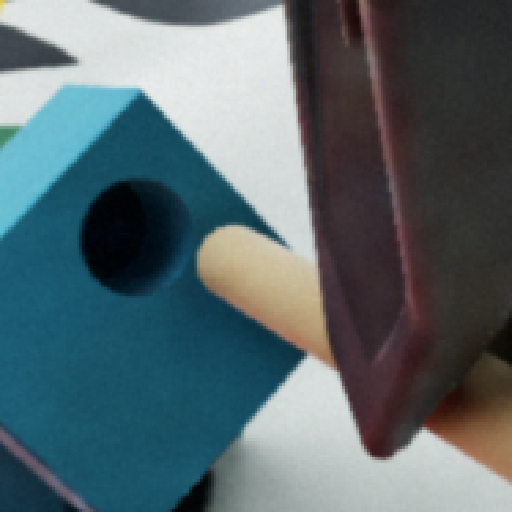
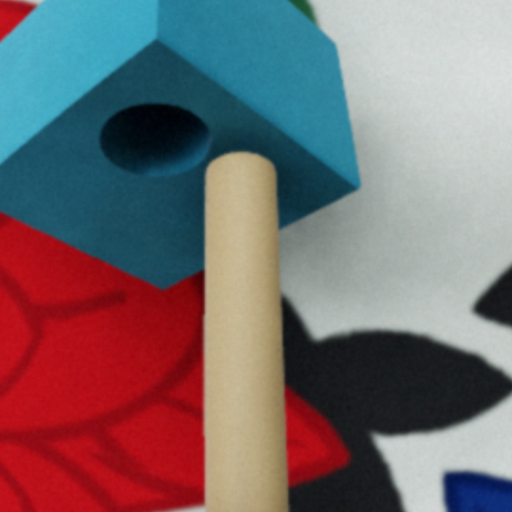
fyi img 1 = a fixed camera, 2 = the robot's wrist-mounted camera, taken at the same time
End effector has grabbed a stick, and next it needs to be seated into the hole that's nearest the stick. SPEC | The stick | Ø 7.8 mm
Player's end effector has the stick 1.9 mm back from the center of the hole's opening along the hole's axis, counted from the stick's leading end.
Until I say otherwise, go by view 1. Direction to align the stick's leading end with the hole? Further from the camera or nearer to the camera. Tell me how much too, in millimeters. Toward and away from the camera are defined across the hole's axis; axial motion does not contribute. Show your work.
View 1: leading end at [229, 259], hole at [138, 237]
View 2: leading end at [240, 168], hole at [155, 141]
Let g be the gap along the axis, d the offset away from view 1's camera, and s the offset downward in view 1
s ≈ -0.2 mm
In view 1 it looks 9.8 mm out along the axis: 0.35 g + 0.94 d = 9.8
In view 2 it looks 2.7 mm out along the axis: 0.76 g + 0.14 d + 0.64 s = 2.7
Solving: g = 1.9 mm, d = 9.7 mm
Final answer: Nearer, 9.7 mm
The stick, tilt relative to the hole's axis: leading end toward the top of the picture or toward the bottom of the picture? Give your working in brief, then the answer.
Leading end at [229, 259]
50 mm back along its center line: [449, 387]
If it were straight, that would be at [466, 321]
The difference has a component of 68.4 px toward the bottom of the picture
At about 12.31 px/mm, that's 68.4 / 12.31 = 5.6 mm
Its tail end leans asin(5.6 / 50) = 6° that way, so its leading end points toward the top of the picture
Final answer: Up
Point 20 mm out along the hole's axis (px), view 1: [210, 256]
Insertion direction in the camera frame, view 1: [-0.49, -0.11, 0.87]
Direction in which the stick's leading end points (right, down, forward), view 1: [-0.46, -0.21, 0.86]
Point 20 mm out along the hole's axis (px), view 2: [151, 302]
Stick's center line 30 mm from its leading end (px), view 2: [245, 436]
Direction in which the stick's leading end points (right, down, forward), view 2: [-0.03, -0.91, 0.42]
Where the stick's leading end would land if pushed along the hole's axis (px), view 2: [240, 155]
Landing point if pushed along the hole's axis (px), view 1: [222, 257]
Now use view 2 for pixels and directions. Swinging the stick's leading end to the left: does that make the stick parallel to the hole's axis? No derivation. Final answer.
Yes
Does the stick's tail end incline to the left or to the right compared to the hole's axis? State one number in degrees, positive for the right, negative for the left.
-2
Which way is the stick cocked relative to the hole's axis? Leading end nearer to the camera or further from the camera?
Nearer
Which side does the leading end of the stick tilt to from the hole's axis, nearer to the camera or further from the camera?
Nearer
